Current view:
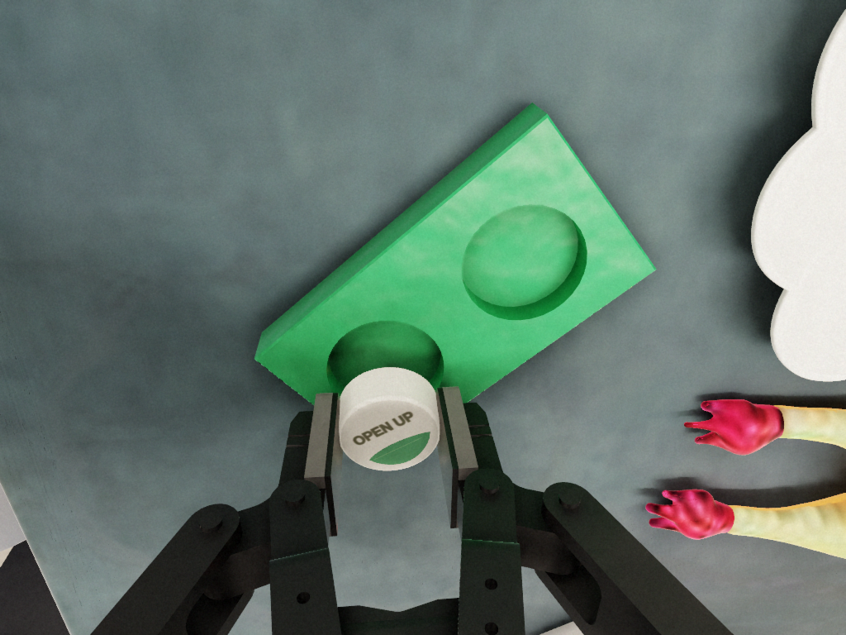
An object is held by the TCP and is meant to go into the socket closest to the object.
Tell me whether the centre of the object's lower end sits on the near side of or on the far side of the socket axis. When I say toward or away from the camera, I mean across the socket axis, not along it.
far side

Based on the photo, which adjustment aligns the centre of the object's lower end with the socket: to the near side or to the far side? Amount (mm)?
11 mm to the near side

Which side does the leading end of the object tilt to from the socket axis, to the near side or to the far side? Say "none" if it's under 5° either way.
none

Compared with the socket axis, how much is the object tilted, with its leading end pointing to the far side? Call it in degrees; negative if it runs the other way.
-3.2

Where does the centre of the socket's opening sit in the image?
(385, 371)

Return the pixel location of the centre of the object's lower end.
(388, 405)

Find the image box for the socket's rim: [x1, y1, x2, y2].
[326, 320, 443, 416]

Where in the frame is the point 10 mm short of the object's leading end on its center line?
(389, 427)

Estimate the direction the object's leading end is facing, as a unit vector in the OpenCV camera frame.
[-0.08, -0.55, 0.83]

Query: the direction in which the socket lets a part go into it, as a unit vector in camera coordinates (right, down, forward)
[-0.08, -0.51, 0.86]

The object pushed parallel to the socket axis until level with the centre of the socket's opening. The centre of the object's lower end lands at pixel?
(388, 399)

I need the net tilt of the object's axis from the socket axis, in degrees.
3.2
